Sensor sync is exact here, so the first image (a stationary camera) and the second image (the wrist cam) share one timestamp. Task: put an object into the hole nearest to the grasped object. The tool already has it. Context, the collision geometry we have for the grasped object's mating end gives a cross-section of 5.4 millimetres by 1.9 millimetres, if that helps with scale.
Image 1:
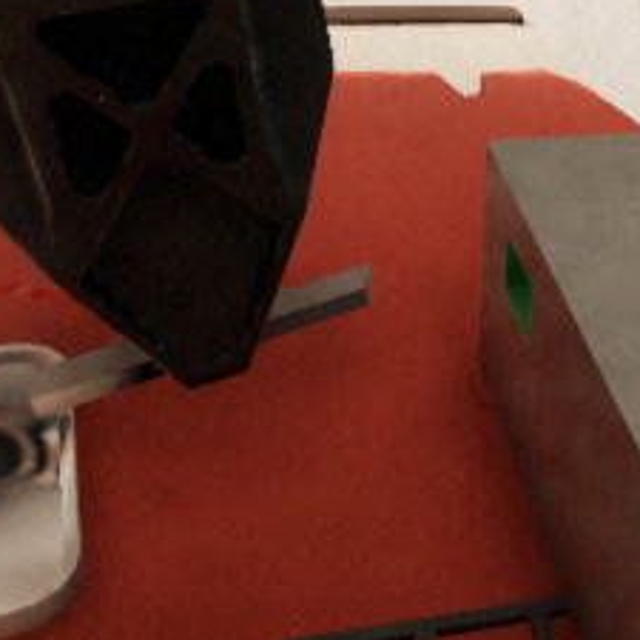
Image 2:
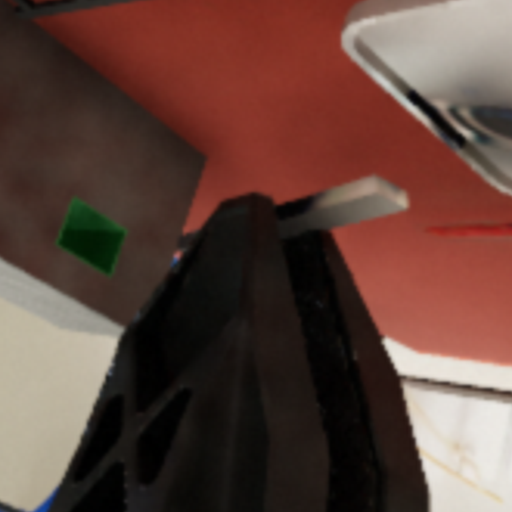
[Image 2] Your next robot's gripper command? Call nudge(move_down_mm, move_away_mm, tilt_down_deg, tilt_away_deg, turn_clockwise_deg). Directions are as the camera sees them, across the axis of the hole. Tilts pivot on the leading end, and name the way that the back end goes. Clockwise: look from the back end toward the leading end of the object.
nudge(-1.1, -3.9, 13, 3, 9)
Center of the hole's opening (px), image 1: (517, 286)
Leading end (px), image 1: (376, 280)
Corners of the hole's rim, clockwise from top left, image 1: (507, 234), (531, 286), (528, 341), (505, 287)
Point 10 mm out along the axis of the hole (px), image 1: (415, 296)
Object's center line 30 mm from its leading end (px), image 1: (47, 387)
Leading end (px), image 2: (185, 251)
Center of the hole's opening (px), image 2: (92, 237)
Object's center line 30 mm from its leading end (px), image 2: (386, 195)
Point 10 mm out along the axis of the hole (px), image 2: (146, 240)
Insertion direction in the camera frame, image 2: [-0.72, 0.06, 0.69]
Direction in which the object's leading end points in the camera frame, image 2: [-0.67, 0.29, 0.68]
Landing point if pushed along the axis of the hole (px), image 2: (114, 247)
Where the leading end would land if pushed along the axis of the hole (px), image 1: (508, 269)
